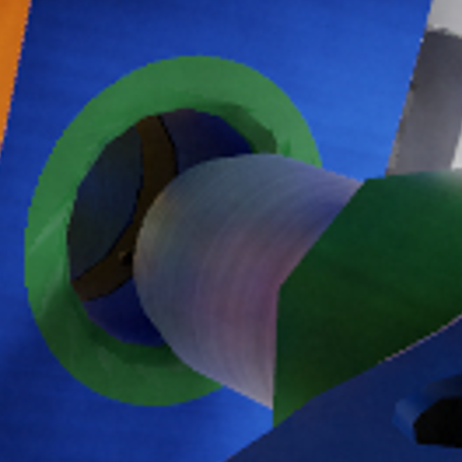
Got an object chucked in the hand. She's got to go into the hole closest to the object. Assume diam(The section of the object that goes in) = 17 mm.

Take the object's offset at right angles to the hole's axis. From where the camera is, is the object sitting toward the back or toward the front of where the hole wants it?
back
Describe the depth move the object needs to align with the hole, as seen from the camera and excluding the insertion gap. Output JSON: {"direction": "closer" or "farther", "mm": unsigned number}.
{"direction": "closer", "mm": 2}
